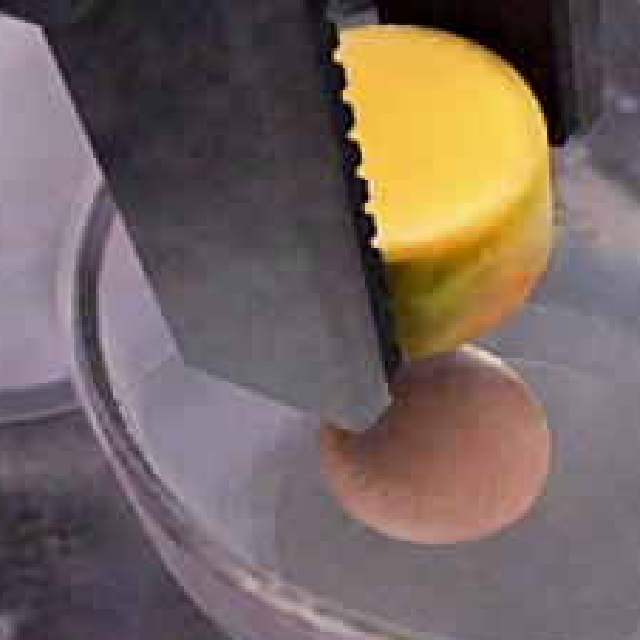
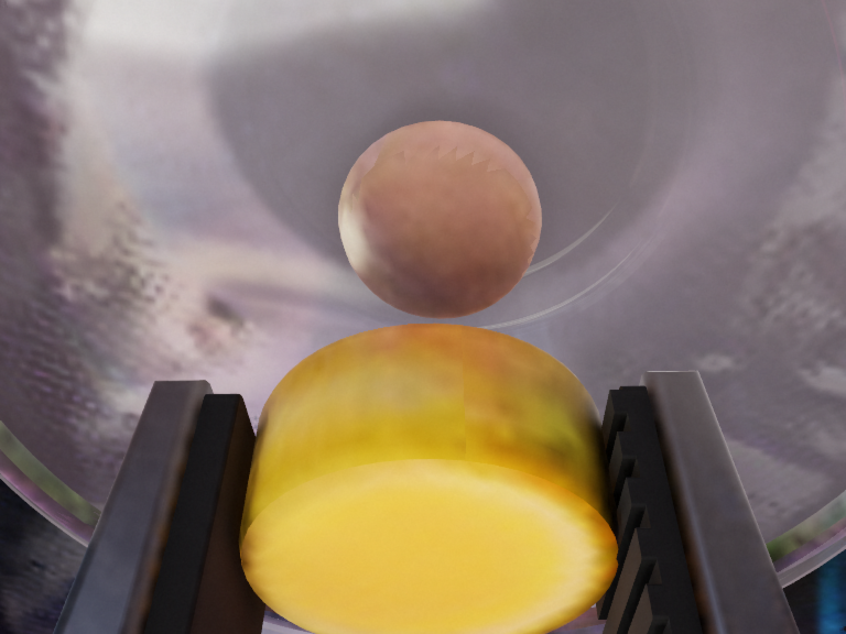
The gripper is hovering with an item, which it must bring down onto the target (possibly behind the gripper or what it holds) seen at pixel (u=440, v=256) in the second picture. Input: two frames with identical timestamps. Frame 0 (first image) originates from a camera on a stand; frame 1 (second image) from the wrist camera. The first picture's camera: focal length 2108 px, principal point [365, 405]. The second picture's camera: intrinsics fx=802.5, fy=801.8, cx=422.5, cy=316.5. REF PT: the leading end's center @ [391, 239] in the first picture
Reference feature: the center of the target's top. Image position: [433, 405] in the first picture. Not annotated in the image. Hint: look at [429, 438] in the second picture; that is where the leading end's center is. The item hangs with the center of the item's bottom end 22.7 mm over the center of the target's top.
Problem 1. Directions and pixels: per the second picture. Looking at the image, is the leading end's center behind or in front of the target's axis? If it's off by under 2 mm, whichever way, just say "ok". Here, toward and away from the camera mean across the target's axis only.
behind
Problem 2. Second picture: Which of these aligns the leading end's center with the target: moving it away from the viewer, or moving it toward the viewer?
toward
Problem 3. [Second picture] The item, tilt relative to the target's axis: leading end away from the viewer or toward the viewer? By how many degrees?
5° toward
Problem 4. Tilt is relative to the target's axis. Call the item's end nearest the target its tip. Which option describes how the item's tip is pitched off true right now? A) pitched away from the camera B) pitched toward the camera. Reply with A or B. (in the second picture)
B
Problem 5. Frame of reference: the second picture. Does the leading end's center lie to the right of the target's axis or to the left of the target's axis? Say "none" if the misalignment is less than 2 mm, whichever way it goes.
none
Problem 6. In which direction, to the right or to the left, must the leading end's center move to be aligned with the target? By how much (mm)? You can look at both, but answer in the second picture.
0.4 mm right
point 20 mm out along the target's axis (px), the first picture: [438, 285]
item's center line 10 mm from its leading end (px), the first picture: [385, 166]
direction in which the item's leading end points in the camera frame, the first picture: [0.07, 0.62, 0.78]
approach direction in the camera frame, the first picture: [0.00, 0.59, 0.81]
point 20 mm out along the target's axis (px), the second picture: [435, 374]
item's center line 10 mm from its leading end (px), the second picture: [425, 529]
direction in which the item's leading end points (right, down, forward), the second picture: [0.03, -0.68, 0.74]
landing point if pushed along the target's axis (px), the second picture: [435, 296]
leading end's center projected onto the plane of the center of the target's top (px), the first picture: [390, 378]
